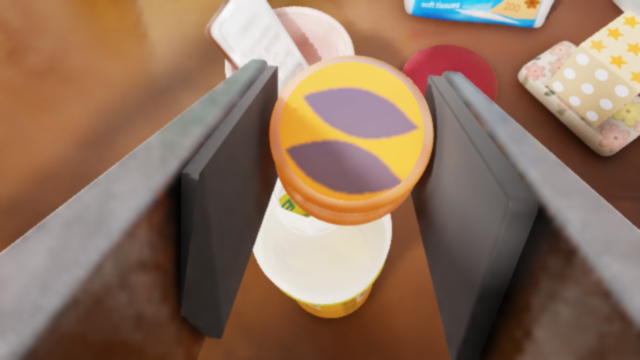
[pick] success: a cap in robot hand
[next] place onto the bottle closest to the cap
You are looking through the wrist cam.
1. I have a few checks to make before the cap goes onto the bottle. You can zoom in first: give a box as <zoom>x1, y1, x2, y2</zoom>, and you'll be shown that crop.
<zoom>210, 30, 470, 290</zoom>
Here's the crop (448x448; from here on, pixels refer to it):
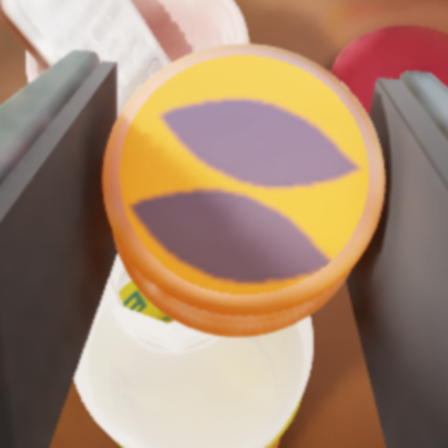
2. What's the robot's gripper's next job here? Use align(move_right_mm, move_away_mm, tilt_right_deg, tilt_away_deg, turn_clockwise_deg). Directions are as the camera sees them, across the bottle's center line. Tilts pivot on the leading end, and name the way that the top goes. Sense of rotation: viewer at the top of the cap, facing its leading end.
align(-11.8, 7.6, 0, 11, 0)
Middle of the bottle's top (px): (168,258)
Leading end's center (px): (236,214)
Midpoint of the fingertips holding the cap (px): (239,169)
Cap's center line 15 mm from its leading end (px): (241,183)
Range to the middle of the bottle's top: 12.4 cm
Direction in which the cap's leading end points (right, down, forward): [0.03, 0.17, 0.98]
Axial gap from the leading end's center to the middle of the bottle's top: 32.5 mm
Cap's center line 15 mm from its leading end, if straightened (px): (236,162)
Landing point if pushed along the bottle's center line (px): (236,286)
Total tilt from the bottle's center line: 11°
